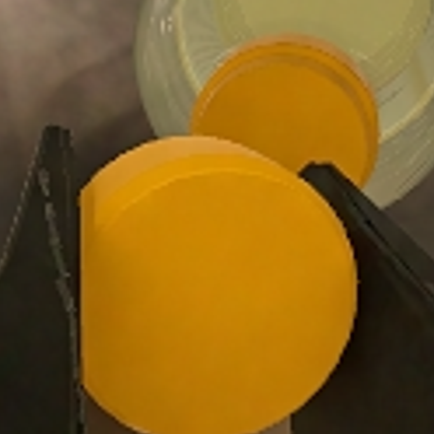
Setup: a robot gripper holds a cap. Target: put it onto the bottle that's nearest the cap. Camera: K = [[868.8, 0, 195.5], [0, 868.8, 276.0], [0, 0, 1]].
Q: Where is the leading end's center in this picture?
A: (188, 269)
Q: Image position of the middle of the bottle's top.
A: (279, 151)
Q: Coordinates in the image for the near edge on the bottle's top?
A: (309, 67)
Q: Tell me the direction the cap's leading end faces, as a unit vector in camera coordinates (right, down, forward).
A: [-0.20, -0.28, 0.94]
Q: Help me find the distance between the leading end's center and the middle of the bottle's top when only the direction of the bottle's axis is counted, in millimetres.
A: 36.1 mm
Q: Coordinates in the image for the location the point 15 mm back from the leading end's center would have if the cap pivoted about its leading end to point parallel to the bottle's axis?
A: (165, 326)
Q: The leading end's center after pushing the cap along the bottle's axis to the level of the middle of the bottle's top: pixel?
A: (225, 178)
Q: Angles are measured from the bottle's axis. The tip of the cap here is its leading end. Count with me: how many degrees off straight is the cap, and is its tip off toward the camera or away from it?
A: 14 degrees, away from the camera.
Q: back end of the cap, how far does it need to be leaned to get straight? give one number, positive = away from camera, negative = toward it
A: +14°
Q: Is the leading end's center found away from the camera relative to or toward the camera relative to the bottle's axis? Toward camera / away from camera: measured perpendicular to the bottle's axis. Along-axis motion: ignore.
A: away
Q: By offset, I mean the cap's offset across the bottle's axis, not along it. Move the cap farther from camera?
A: No
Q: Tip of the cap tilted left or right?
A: Left
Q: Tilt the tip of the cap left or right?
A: Right
